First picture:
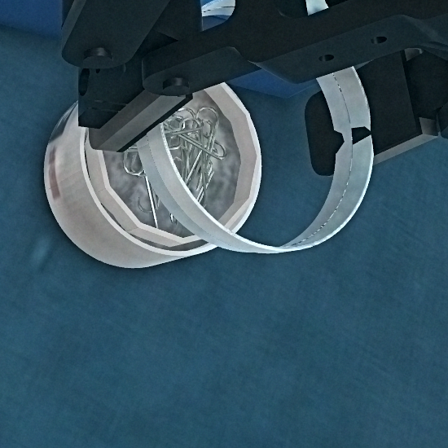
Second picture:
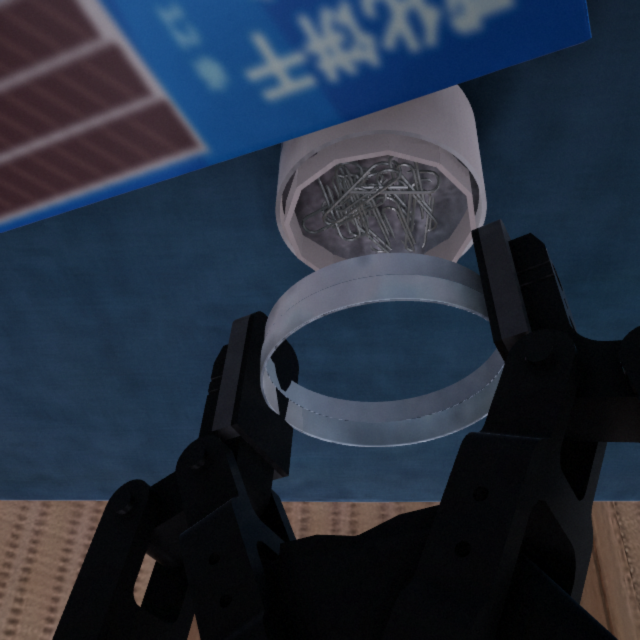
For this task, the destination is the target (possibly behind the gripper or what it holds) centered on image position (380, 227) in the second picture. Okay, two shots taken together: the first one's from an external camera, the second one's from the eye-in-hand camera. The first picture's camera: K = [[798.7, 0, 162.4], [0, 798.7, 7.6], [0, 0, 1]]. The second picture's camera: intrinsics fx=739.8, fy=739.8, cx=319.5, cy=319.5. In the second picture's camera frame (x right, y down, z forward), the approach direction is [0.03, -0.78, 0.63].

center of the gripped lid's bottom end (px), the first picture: (240, 127)
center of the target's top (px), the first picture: (181, 147)
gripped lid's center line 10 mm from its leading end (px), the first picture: (264, 118)
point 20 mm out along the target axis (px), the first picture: (215, 130)
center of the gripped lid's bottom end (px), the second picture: (384, 336)
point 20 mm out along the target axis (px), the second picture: (381, 284)
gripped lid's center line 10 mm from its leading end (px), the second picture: (387, 370)
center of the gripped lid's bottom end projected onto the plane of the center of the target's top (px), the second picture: (381, 235)
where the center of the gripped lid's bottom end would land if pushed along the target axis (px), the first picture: (179, 157)
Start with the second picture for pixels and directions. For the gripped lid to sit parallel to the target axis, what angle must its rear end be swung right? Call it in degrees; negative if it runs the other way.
-4
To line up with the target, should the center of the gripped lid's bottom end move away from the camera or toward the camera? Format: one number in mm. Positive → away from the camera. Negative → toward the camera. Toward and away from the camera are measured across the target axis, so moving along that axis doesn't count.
-3
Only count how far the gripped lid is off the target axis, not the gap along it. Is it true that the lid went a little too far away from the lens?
Yes
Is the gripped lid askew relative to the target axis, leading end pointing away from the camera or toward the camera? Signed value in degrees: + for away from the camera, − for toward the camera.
0
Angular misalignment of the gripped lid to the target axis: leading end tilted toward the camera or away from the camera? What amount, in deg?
0 deg
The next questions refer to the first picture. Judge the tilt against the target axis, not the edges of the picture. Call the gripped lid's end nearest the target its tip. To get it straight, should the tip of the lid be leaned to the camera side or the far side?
Lean it 2° to the far side.
